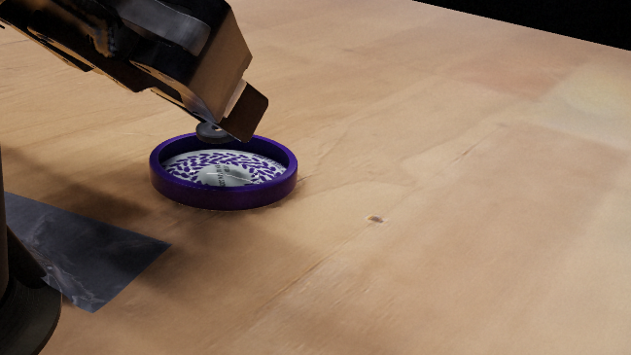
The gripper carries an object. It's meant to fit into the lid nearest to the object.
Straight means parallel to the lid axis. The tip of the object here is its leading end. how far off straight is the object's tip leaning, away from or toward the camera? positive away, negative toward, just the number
+5°
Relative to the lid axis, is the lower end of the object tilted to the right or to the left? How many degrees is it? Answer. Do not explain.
Right, 8°
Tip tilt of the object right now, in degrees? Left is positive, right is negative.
-8°
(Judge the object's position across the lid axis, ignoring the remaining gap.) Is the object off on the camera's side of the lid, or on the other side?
the camera's side
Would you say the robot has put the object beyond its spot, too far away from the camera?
No
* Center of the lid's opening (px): [224, 158]
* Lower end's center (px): [220, 132]
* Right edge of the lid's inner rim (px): [289, 161]
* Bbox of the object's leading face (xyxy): [196, 121, 243, 143]
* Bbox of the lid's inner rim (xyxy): [158, 133, 288, 187]
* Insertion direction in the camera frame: [-0.11, 0.88, 0.46]
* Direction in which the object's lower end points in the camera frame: [0.01, 0.83, 0.55]
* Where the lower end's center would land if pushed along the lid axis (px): [219, 161]
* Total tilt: 9°
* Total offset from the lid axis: 4.6 mm
